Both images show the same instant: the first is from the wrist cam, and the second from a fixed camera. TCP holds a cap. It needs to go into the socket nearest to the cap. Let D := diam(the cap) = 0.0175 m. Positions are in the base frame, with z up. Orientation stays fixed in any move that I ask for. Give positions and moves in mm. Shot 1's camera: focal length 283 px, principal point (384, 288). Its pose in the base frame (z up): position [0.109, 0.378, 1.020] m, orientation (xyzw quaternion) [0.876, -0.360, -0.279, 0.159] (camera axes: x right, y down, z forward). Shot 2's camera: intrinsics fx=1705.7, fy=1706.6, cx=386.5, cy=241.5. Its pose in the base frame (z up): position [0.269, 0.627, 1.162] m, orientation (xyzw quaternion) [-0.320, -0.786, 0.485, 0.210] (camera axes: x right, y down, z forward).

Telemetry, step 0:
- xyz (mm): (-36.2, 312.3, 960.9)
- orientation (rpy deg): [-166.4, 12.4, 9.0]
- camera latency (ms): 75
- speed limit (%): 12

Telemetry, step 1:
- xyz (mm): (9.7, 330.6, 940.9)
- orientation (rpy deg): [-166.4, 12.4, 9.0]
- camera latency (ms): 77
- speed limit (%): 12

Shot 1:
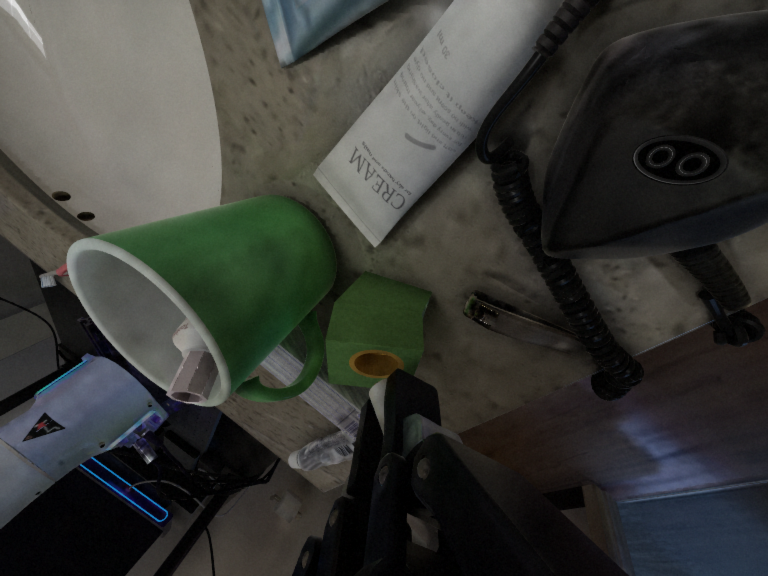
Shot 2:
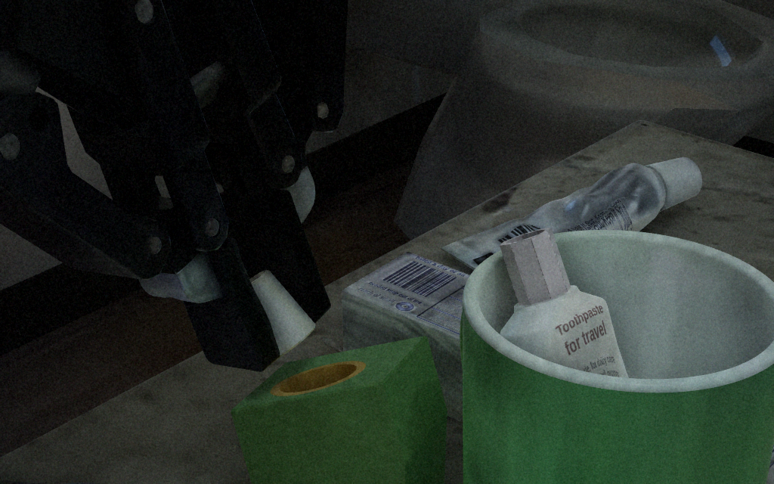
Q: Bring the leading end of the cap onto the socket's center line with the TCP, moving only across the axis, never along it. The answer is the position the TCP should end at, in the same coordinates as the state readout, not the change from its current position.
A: (8.0, 335.8, 943.1)

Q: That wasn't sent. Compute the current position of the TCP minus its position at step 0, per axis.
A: (45.9, 18.3, -20.0)

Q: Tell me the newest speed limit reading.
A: 12%
